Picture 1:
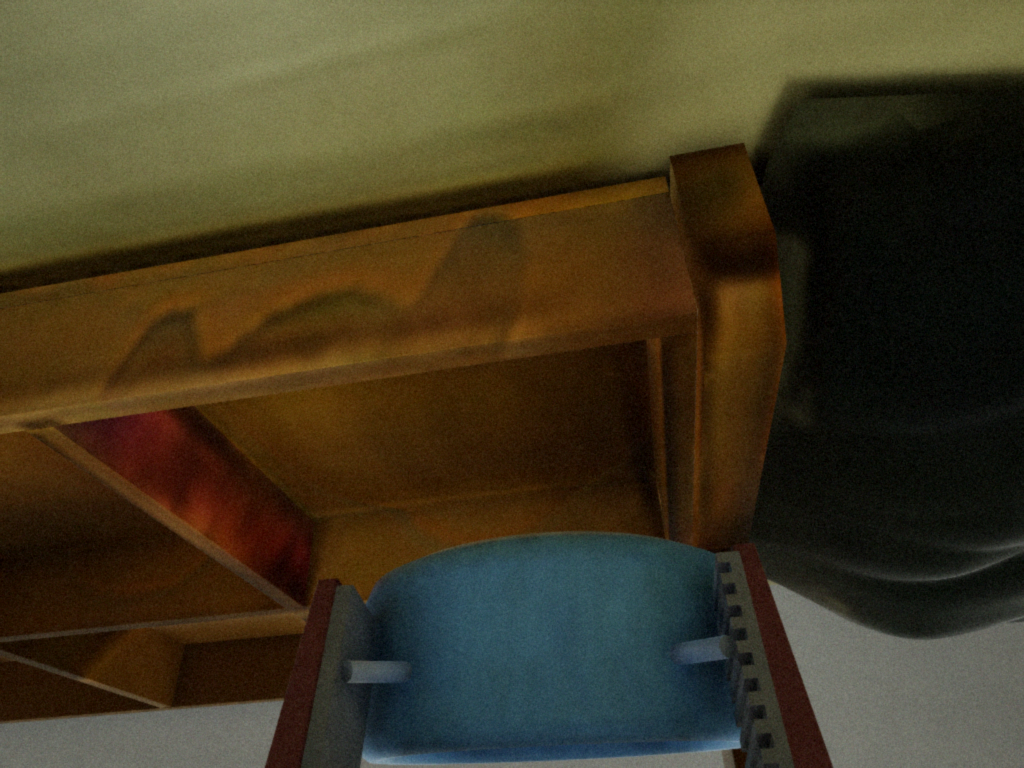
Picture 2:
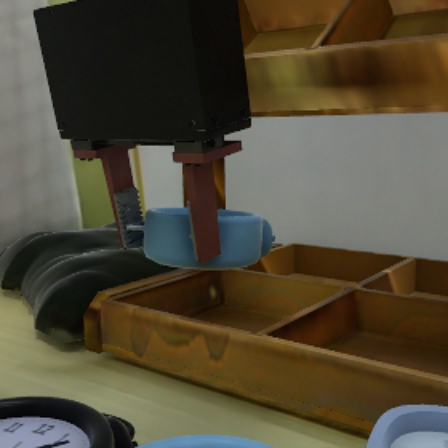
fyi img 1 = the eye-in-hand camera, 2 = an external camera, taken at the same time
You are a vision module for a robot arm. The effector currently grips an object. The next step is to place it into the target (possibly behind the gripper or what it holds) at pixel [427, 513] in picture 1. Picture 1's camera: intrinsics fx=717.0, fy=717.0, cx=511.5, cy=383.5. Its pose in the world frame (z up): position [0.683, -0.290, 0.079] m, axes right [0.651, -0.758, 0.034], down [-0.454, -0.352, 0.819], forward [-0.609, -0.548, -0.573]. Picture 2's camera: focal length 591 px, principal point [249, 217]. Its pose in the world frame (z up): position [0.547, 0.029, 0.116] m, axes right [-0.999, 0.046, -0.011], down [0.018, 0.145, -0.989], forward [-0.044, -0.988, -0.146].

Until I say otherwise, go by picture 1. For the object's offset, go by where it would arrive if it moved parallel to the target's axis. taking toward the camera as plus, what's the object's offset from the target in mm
+4.8 mm
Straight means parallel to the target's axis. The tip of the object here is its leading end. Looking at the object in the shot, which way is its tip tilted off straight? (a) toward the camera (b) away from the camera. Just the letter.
a
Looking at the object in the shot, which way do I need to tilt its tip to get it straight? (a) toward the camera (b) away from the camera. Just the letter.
b
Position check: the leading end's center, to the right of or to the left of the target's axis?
right
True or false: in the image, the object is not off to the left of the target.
True
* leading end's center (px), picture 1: [551, 578]
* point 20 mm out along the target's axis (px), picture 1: [424, 589]
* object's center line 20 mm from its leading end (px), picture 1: [557, 667]
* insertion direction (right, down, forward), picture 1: [-0.03, -0.82, 0.57]
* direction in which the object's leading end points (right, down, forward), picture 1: [-0.04, -0.87, 0.49]
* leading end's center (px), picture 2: [202, 261]
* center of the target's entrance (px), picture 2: [233, 293]
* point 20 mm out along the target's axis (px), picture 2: [233, 266]
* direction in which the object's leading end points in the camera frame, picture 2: [-0.06, 1.00, 0.08]
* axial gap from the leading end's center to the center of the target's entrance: 19.8 mm
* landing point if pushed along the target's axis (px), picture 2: [202, 287]
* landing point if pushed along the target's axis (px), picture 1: [546, 502]
